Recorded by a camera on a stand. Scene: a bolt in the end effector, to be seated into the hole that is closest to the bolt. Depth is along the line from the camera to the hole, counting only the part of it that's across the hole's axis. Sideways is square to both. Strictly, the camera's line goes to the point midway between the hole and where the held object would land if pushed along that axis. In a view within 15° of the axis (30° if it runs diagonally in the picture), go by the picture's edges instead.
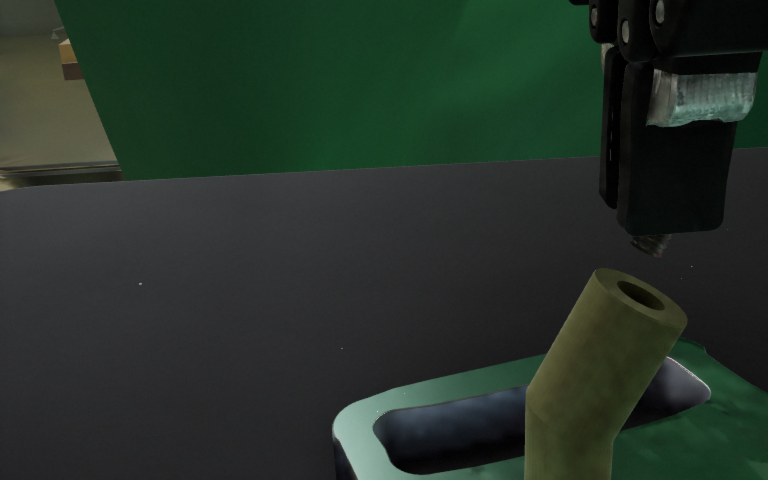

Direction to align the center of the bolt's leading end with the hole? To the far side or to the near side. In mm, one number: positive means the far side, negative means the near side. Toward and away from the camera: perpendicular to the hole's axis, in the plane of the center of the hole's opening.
-8.2
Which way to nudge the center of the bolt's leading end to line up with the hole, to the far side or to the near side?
near side
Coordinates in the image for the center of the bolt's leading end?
[645, 248]
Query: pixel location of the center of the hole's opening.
[640, 295]
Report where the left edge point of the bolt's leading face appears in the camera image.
[630, 240]
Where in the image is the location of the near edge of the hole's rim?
[637, 302]
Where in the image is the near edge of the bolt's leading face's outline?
[643, 252]
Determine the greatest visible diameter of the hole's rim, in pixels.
55
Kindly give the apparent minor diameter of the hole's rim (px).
15
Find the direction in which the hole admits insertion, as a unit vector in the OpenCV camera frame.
[-0.39, 0.85, 0.36]
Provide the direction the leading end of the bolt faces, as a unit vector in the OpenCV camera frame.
[-0.35, 0.86, 0.36]
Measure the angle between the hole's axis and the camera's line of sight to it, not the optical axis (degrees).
74
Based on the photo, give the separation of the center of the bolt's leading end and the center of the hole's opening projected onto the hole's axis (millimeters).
8.0
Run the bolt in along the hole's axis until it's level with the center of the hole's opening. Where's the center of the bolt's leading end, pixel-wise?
[628, 277]
